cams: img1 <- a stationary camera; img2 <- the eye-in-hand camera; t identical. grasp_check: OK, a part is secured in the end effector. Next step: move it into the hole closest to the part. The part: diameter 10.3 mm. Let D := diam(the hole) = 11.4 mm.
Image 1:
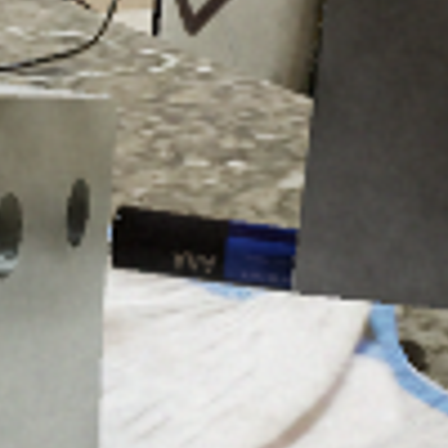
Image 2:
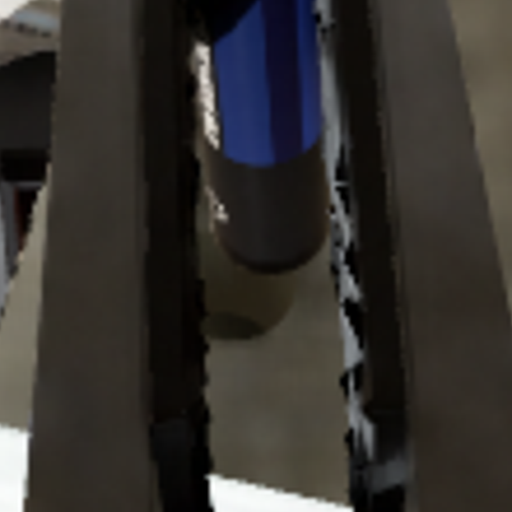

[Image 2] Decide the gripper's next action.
Tilt the part's tail end 6.2 deg to the right and 2.9 deg toward the viewer, pivoting on its leading end. Shift the part 3 mm to the left and 2 mm toward the viewer. Then guide it straight in.
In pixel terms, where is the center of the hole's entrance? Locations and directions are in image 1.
x=78, y=213
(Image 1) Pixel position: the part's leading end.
x=113, y=235
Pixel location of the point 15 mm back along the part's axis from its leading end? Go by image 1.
x=207, y=249
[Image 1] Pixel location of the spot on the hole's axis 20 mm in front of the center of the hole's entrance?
x=198, y=228
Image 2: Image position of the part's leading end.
x=271, y=228
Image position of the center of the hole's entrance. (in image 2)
x=232, y=282
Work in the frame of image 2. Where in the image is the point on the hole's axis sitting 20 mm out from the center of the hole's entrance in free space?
x=243, y=172
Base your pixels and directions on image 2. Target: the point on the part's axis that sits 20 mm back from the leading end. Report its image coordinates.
x=261, y=98
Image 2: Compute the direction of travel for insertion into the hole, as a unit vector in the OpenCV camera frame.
[-0.08, 0.53, 0.84]
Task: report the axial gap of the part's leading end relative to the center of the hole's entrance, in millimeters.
7
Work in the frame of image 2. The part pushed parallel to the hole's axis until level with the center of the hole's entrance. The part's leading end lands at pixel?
x=266, y=264
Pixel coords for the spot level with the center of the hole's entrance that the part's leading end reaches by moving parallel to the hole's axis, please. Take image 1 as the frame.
x=71, y=230
